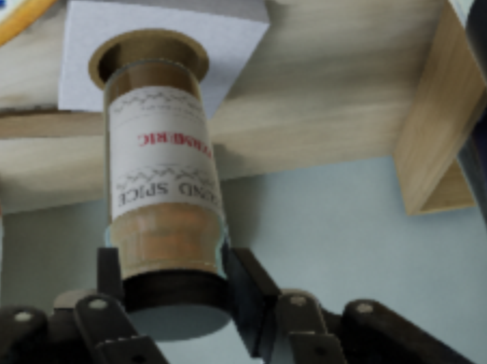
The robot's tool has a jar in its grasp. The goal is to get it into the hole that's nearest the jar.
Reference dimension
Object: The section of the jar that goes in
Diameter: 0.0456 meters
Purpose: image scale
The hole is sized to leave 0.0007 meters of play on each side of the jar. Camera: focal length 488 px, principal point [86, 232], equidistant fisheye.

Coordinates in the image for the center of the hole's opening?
[148, 68]

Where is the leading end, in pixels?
[151, 92]

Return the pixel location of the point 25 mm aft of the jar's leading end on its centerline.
[155, 132]

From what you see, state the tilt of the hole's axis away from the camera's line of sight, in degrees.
53°

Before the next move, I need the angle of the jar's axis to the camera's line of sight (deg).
45°

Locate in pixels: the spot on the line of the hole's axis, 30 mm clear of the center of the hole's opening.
[153, 123]

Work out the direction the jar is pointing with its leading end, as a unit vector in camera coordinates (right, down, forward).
[0.01, -0.87, 0.49]

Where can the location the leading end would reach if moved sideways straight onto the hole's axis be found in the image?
[150, 81]

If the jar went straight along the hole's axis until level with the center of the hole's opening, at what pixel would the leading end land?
[150, 80]

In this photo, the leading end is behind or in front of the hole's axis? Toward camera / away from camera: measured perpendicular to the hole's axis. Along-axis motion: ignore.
behind

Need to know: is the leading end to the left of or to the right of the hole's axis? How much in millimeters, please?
right, 0.1 mm

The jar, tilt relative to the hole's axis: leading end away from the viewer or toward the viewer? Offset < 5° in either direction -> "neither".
away

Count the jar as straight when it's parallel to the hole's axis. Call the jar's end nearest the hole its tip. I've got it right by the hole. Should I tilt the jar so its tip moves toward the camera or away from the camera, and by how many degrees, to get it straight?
Tip toward the camera, 11°

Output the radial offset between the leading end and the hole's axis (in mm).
9.1 mm
